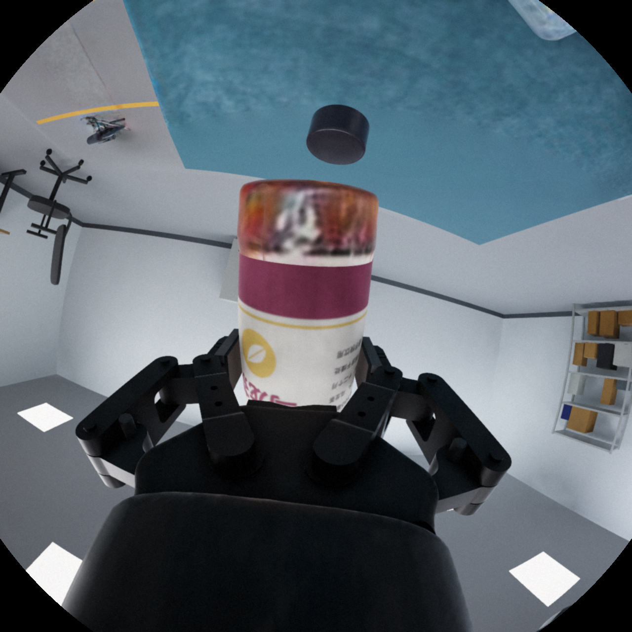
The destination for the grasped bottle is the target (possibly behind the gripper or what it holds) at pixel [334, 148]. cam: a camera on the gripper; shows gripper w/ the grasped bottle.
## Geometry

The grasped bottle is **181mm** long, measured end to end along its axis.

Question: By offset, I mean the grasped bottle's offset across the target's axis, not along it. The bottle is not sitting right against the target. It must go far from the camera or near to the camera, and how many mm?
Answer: Far from the camera, by 1.6 mm.
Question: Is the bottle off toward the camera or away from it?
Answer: toward
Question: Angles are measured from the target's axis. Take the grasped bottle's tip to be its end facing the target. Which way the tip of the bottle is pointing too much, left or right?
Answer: It points too much to the left.
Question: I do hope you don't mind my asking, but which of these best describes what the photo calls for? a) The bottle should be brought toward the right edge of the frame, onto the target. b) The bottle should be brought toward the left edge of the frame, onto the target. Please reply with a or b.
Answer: a
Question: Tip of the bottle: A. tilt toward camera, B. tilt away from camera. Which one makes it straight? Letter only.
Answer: B
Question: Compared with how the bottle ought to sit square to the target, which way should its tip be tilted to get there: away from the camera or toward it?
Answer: Away from the camera
